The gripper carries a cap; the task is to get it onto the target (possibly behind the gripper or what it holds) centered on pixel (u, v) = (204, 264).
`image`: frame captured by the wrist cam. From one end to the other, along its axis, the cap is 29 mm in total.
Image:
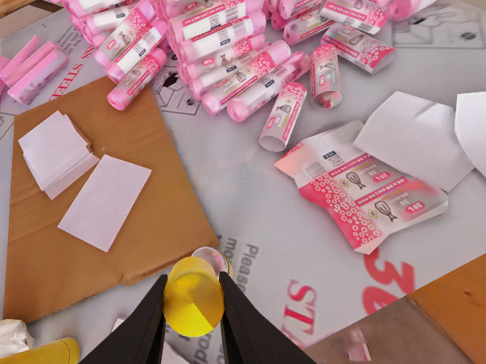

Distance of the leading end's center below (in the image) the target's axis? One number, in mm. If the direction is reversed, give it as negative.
9
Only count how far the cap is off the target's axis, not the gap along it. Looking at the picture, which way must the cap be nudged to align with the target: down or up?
Up
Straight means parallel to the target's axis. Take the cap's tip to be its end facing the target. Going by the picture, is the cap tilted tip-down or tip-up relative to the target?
tip-up
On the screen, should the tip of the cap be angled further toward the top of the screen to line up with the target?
No
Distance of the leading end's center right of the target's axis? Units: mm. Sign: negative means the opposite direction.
-6
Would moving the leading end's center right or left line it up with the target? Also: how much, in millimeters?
Right, 6 mm
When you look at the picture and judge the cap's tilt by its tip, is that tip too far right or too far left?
The tip is too far left.
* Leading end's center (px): (192, 281)
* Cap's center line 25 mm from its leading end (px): (193, 299)
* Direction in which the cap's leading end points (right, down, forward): [-0.01, 0.16, 0.99]
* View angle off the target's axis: 10°
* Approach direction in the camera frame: [0.20, 0.42, 0.88]
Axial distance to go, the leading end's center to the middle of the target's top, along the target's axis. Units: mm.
Hard to tell from nearly end-on: roughly 0 to 8 mm. A side view would settle it.
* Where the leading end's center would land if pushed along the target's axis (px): (194, 281)
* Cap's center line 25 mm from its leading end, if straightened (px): (180, 281)
